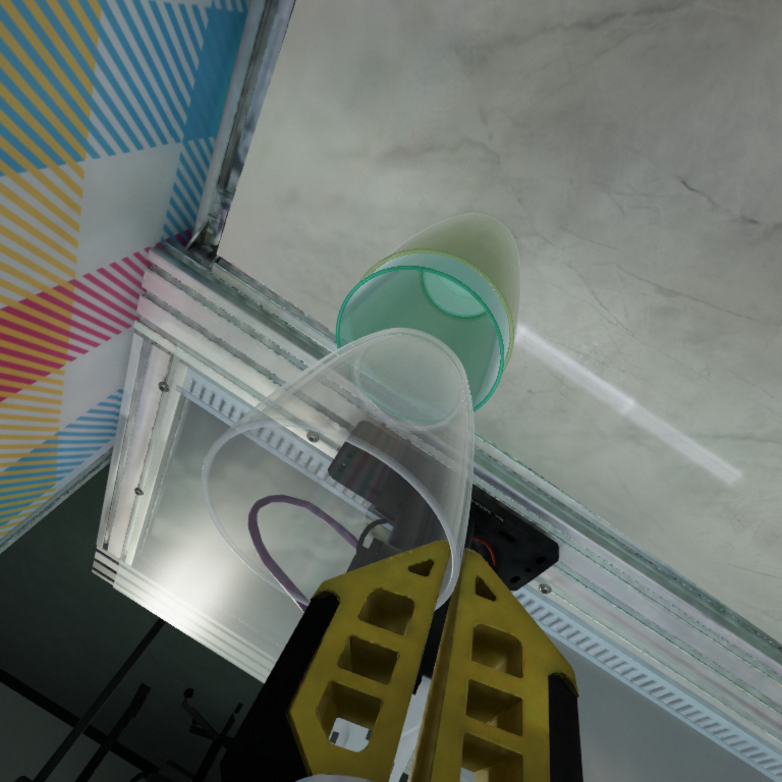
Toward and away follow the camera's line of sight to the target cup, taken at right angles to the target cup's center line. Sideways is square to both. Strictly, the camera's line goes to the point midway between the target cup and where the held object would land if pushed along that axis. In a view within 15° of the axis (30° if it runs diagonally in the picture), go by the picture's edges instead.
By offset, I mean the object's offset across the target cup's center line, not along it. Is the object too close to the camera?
Yes.
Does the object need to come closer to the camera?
No.
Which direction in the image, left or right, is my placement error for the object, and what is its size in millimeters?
Right, 4.1 mm
